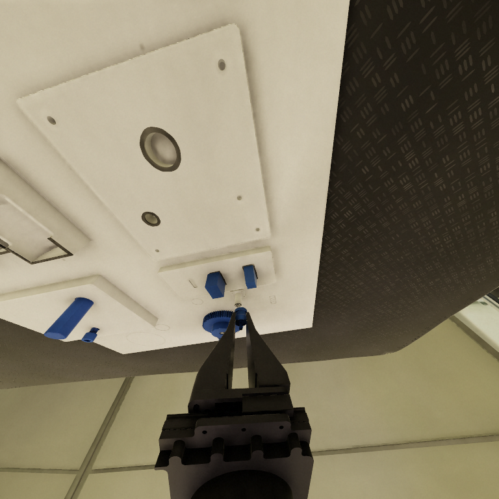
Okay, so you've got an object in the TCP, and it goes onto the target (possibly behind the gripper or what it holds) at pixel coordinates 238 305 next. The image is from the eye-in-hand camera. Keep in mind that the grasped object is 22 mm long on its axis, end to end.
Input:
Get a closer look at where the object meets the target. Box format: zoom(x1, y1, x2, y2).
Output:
zoom(200, 260, 300, 360)
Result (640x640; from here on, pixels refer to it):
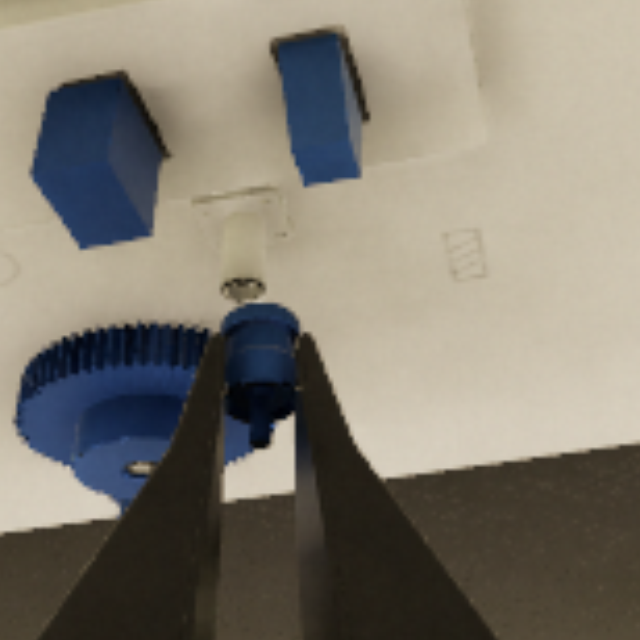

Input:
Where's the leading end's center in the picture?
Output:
(260, 325)

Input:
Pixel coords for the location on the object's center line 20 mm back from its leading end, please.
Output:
(259, 432)

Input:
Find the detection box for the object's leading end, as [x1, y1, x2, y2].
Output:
[220, 300, 301, 350]

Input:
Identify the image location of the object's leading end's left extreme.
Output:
(220, 326)

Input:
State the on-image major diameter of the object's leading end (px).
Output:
81 px

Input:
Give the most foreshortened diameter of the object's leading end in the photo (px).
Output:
50 px

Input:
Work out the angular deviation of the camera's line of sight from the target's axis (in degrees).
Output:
60°

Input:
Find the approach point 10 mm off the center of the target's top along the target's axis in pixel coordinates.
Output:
(242, 342)

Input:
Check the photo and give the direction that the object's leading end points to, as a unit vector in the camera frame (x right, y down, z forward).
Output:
[-0.04, -0.54, 0.84]

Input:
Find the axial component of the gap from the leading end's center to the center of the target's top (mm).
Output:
8.2 mm

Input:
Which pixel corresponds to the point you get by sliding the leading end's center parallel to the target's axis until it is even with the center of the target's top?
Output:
(260, 284)

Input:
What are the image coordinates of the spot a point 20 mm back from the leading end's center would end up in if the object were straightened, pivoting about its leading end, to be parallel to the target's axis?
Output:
(261, 439)

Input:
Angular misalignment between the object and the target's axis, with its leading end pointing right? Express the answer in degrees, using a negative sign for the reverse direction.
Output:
1

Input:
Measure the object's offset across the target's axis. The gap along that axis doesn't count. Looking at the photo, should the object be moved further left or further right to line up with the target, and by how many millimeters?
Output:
Further left, 3.3 mm

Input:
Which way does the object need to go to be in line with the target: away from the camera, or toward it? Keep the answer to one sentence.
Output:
It needs to go away from the camera.

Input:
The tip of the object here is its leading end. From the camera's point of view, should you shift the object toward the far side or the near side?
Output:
The far side
